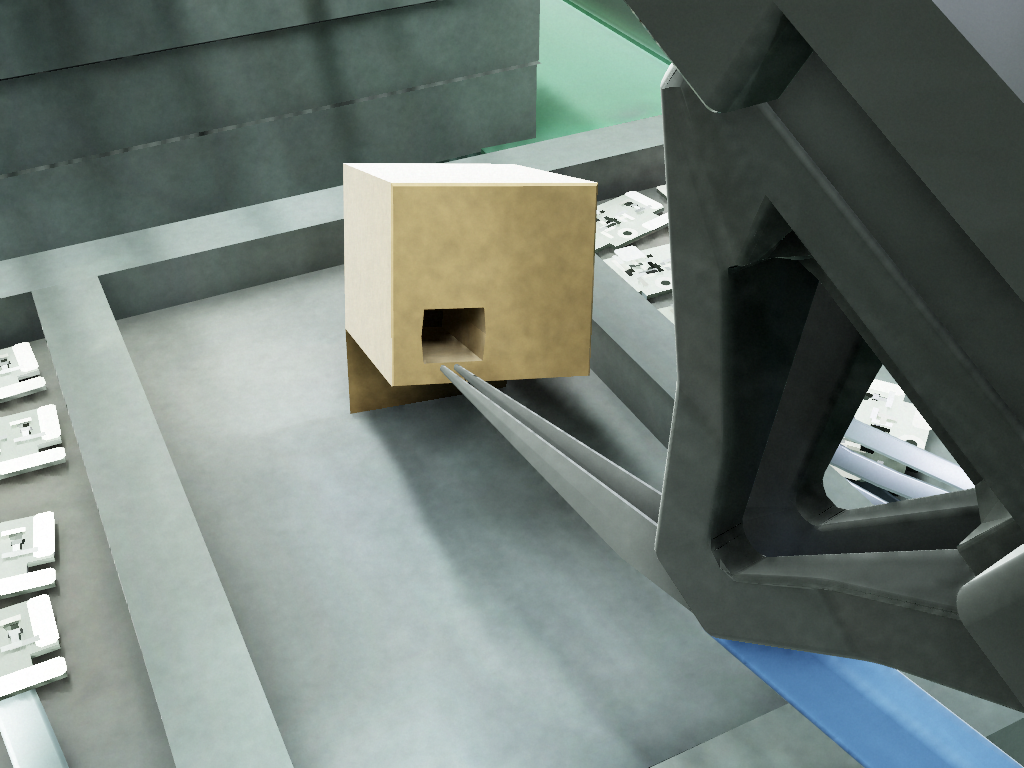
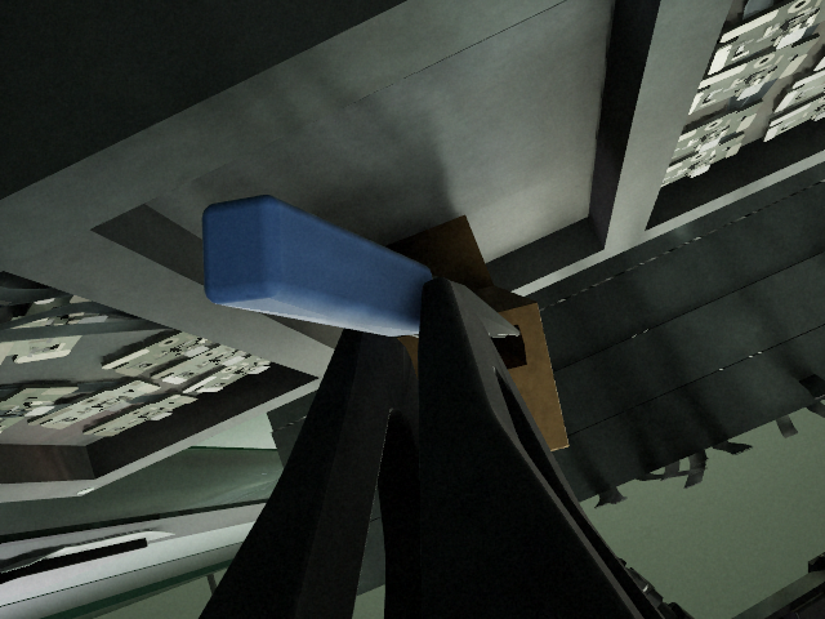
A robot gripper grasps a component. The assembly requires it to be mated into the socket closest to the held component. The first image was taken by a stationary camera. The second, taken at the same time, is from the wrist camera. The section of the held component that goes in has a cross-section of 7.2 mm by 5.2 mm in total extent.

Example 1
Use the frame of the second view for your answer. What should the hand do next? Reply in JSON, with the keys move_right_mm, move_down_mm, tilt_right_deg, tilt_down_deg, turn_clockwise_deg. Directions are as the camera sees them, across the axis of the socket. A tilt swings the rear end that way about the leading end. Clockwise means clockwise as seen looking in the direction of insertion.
{"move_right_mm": -1.4, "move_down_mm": 4.6, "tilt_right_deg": 26, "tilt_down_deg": 11, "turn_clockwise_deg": -8}
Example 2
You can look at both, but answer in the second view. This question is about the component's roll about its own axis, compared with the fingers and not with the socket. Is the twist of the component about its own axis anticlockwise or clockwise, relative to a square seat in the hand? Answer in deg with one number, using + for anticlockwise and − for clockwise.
-16
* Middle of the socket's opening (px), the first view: [453, 335]
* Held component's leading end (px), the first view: [448, 366]
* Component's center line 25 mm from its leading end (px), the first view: [539, 440]
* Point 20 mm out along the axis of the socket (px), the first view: [485, 361]
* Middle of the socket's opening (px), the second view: [500, 350]
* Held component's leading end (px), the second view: [511, 333]
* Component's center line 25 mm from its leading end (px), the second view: [482, 324]
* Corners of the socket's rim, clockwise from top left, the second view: [470, 336], [519, 323], [528, 364], [480, 376]
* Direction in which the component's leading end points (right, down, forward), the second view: [0.35, 0.10, 0.93]
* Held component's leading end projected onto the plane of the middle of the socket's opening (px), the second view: [506, 330]
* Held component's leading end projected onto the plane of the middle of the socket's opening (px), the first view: [440, 358]
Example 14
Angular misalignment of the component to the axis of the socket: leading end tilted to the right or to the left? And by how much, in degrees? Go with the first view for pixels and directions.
22° left
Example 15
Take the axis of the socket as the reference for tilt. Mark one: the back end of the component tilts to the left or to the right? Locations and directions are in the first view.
right
